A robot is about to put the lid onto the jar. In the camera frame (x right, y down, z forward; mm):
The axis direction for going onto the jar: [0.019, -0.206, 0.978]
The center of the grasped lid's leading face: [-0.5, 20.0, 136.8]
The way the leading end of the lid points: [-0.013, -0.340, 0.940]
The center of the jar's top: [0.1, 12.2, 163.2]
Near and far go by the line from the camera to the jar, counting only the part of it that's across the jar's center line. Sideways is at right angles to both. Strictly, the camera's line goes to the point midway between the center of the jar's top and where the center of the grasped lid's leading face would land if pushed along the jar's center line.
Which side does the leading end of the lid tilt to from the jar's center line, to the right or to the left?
Left
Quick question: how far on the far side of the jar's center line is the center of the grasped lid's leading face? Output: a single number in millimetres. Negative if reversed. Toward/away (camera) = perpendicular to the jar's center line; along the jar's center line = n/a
+2.1
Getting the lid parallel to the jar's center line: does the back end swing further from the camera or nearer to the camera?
Nearer
